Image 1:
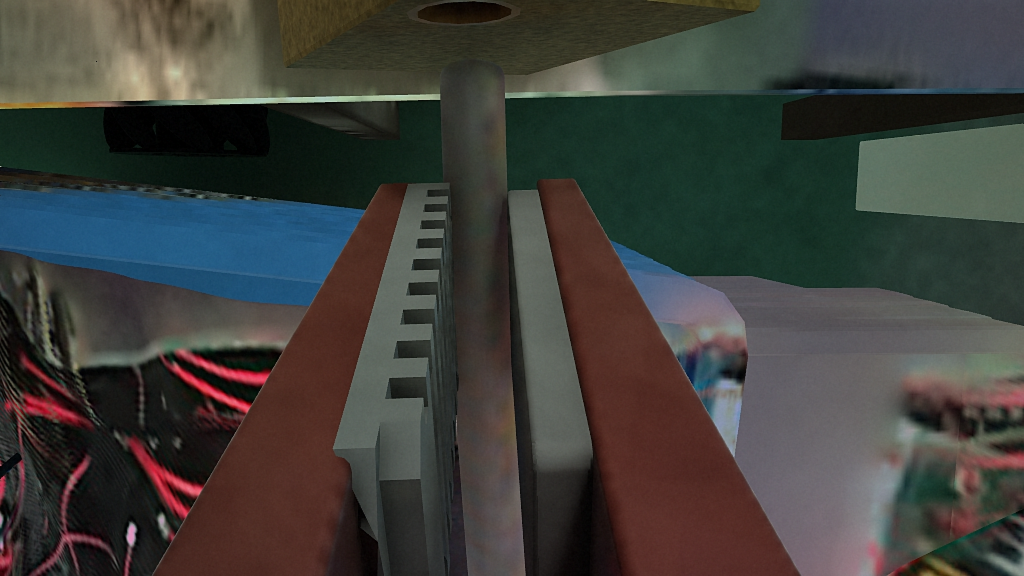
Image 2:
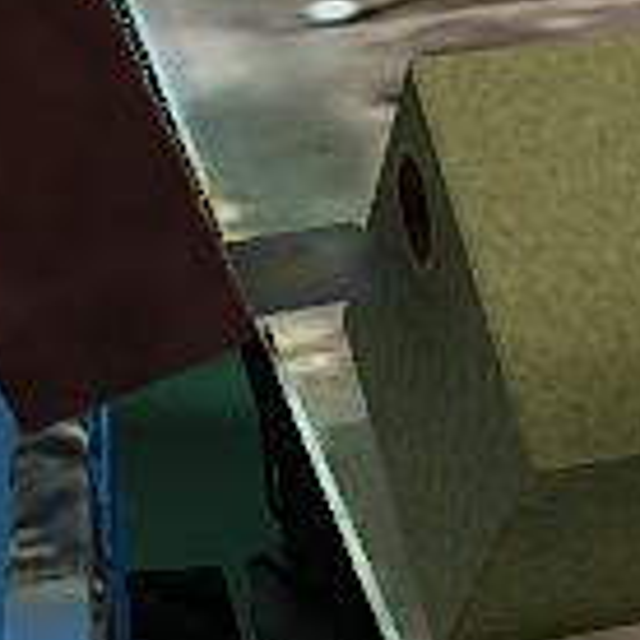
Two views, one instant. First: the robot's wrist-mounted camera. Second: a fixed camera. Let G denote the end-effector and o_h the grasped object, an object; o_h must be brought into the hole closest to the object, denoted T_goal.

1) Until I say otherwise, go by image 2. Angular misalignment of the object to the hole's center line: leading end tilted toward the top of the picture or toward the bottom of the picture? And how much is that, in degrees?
up, 4°
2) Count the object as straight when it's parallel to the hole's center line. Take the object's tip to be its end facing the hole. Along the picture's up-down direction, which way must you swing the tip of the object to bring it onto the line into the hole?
Downward
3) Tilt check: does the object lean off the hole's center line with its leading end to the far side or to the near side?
near side
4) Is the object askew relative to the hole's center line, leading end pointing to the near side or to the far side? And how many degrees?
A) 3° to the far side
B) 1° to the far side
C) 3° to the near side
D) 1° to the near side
C
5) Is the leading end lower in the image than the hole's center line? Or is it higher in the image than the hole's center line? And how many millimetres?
lower, 3.3 mm
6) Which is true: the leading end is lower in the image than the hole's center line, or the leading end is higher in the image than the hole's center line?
lower
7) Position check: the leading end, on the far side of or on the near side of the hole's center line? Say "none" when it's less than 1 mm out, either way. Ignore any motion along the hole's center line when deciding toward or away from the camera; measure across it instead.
far side
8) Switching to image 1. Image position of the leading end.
(470, 59)
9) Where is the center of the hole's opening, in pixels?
(464, 13)
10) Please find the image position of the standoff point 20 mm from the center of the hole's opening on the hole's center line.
(478, 233)
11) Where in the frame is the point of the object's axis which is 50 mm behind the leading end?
(496, 525)
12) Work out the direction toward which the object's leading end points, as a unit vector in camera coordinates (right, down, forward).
[-0.05, -0.97, -0.23]
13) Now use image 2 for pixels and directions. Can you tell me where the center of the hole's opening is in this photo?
(414, 208)
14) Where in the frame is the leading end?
(374, 255)
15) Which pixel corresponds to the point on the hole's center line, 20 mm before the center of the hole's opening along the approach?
(168, 240)
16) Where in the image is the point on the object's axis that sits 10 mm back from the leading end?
(254, 280)
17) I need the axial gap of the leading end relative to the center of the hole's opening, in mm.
3.4 mm
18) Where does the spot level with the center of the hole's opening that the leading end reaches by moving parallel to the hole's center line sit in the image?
(415, 250)
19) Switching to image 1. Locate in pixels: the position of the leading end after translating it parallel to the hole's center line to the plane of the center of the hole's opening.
(468, 21)
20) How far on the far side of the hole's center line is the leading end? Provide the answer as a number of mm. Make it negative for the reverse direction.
3.6
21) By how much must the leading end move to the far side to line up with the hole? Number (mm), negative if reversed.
-3.6
